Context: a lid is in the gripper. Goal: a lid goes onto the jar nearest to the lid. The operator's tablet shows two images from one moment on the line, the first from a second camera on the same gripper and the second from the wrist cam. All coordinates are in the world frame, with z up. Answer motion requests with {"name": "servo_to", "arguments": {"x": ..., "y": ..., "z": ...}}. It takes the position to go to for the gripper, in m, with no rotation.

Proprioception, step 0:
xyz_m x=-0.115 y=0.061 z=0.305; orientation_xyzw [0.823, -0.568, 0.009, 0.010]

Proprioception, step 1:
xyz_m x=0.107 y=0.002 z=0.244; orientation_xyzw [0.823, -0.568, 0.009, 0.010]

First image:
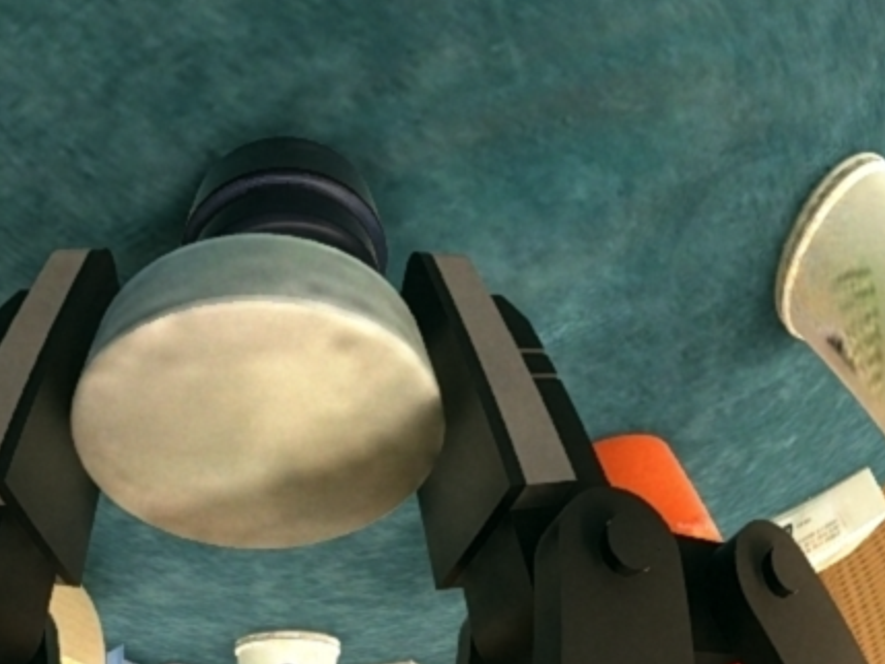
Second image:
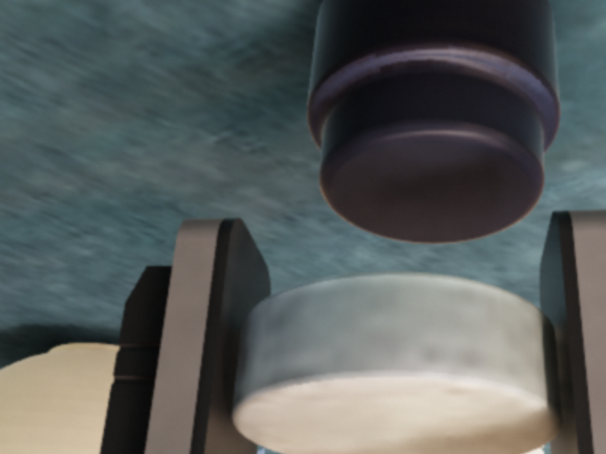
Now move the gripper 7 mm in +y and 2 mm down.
{"name": "servo_to", "arguments": {"x": 0.107, "y": 0.009, "z": 0.242}}

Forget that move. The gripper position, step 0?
x=-0.115 y=0.061 z=0.305

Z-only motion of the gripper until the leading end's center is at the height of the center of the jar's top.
{"name": "servo_to", "arguments": {"x": 0.107, "y": 0.002, "z": 0.218}}

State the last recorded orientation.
[0.823, -0.568, 0.009, 0.010]
